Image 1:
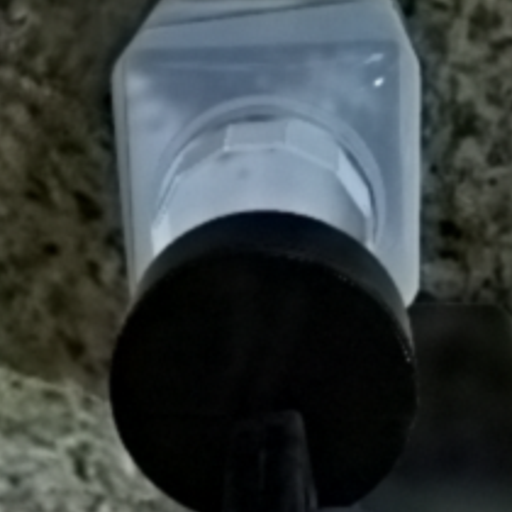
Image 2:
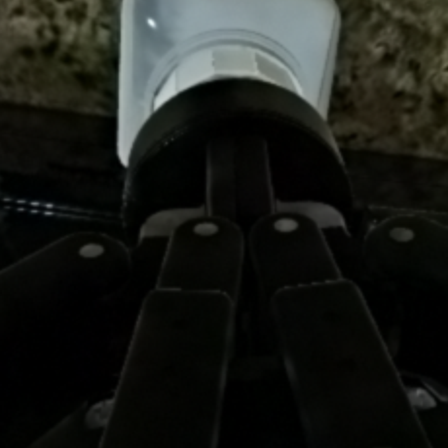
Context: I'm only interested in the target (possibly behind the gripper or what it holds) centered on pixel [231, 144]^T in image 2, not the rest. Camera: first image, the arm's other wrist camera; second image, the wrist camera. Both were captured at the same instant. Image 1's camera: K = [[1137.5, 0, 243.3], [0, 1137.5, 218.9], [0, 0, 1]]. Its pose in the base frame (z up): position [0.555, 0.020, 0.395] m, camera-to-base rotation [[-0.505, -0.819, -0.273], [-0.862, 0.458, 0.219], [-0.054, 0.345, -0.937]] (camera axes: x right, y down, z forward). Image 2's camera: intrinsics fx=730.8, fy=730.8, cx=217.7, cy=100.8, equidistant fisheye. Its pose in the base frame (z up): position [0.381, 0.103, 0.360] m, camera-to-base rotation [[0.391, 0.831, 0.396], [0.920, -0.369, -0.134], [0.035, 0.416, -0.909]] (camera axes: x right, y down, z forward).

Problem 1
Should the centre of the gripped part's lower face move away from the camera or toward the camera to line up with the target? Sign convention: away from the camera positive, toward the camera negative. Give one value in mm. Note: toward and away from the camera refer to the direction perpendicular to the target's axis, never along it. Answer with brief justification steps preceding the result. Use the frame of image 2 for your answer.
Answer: Image 2: leading end at (233, 175), target at (231, 144)
Image 1: leading end at (267, 343), target at (263, 249)
Let g be the gap along the axis, d the offset away from image 2's camera, and s the offset to the right in image 2
s ≈ -0.3 mm
In image 2 it looks 8.0 mm out along the axis: 0.47 g + 0.88 d = 8.0
In image 1 it looks 18.0 mm out along the axis: 0.37 g - 0.88 d + 0.29 s = 18.0
Solving: g = 31.1 mm, d = -7.5 mm
So: +7.5

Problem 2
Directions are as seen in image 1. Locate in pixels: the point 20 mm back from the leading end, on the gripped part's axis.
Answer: (261, 393)

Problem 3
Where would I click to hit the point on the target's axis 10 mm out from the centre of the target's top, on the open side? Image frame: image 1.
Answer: (261, 267)

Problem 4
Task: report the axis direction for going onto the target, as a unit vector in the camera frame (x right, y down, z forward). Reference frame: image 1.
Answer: [0.05, -0.35, 0.94]

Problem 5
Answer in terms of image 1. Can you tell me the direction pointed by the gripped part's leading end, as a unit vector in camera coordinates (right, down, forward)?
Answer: [0.07, -0.34, 0.94]

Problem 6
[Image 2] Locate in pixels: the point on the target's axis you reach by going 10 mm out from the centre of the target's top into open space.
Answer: (233, 160)

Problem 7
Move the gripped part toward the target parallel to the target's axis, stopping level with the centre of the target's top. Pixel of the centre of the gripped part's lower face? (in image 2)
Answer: (228, 122)

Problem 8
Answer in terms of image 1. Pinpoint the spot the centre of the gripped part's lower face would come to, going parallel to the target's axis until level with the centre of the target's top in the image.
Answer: (272, 280)

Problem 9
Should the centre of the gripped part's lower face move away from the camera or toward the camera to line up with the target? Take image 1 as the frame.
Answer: Toward

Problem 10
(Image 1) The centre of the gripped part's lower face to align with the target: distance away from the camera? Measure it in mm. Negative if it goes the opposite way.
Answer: -7.0
